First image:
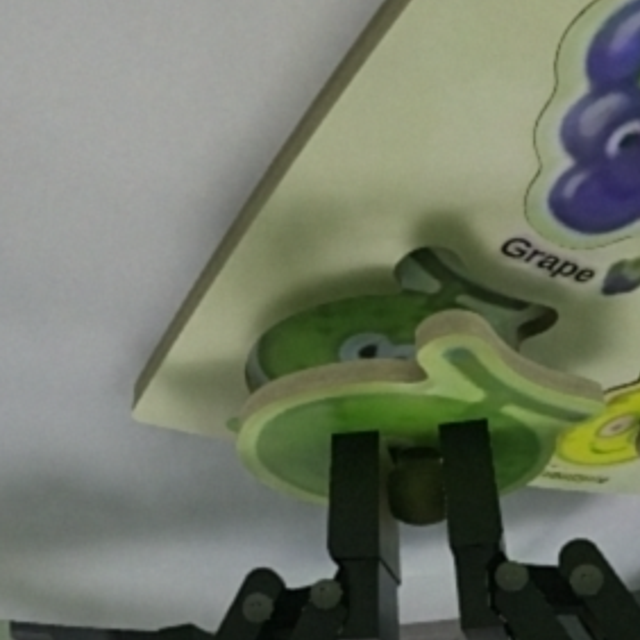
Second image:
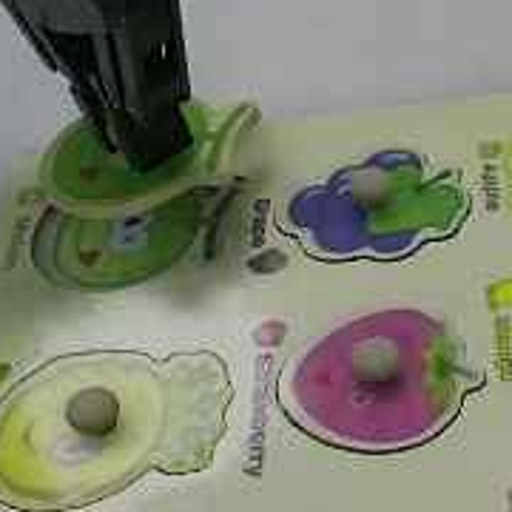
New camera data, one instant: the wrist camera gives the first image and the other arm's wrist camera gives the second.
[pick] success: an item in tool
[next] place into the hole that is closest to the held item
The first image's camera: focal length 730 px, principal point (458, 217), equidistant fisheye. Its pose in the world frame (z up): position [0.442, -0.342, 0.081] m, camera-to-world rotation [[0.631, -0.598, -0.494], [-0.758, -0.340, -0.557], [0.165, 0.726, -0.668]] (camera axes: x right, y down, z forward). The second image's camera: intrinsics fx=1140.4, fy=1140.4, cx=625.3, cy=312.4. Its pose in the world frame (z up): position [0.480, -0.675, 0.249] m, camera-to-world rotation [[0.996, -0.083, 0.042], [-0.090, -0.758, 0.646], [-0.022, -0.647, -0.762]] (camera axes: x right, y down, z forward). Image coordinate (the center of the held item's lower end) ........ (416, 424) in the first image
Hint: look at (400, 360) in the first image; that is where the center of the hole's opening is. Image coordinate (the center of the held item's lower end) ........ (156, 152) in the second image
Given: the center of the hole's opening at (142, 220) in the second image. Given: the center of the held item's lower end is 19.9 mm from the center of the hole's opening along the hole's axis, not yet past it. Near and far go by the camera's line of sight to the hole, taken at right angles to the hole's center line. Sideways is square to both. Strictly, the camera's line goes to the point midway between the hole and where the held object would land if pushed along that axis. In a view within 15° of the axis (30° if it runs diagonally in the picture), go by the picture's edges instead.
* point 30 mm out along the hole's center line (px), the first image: (422, 507)
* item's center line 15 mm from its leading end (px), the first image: (420, 510)
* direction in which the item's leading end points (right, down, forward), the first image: [-0.08, -0.73, 0.68]
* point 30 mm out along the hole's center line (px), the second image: (105, 144)
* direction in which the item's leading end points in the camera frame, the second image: [0.08, 0.70, 0.71]
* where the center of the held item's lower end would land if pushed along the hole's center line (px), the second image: (178, 201)
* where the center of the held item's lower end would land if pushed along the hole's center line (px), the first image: (401, 324)
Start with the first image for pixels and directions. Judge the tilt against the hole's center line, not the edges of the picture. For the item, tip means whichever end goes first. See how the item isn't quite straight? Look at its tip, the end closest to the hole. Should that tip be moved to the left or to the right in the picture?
Left
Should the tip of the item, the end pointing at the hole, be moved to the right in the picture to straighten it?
No
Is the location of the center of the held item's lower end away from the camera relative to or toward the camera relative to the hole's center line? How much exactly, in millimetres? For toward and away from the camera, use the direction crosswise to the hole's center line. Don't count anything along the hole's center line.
toward, 11.8 mm
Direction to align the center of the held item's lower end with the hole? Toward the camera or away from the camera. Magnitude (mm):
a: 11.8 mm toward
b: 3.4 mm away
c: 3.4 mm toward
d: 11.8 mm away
d
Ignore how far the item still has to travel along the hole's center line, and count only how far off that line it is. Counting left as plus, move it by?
1.0 mm
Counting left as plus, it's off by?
-1.0 mm
